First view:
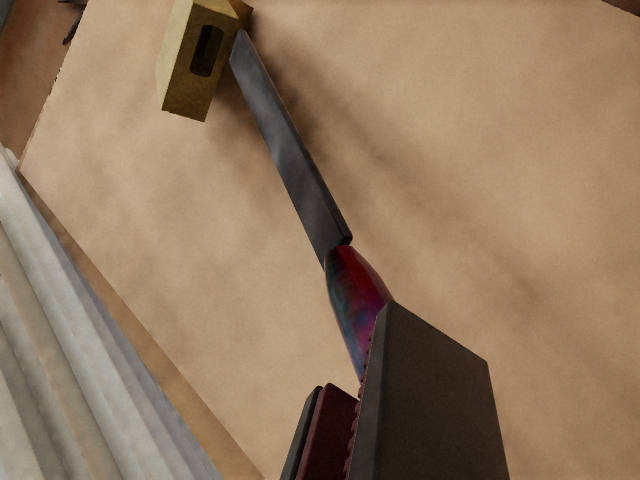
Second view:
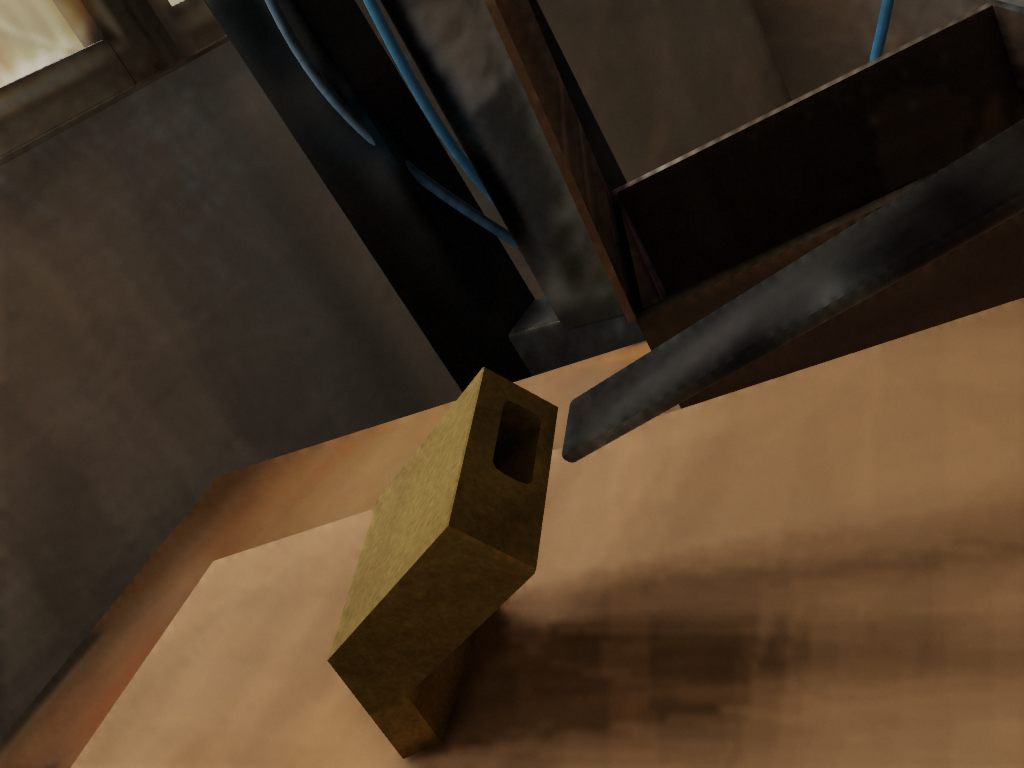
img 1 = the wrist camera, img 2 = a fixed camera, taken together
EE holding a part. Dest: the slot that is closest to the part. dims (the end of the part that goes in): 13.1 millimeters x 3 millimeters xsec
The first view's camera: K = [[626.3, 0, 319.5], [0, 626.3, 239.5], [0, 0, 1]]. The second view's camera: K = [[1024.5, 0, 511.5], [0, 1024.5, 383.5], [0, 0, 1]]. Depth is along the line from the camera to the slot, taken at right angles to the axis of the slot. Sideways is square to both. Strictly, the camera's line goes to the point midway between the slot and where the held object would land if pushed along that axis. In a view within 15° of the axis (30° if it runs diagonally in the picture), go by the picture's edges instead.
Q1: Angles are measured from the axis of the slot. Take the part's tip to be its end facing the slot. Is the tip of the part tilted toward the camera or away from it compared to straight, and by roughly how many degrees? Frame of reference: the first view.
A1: Toward the camera, 13°
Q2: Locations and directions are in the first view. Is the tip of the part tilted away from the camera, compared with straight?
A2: No
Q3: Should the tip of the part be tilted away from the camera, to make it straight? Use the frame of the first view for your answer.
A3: Yes
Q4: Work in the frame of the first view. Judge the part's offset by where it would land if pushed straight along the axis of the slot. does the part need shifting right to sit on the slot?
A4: no
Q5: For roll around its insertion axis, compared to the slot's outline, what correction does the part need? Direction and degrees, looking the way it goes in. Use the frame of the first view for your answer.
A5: Clockwise 4°
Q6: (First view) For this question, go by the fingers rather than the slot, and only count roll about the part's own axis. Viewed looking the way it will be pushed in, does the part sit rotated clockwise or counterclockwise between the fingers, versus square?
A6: counterclockwise
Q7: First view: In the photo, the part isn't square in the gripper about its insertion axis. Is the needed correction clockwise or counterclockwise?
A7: Clockwise
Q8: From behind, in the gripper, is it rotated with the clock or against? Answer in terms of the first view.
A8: against
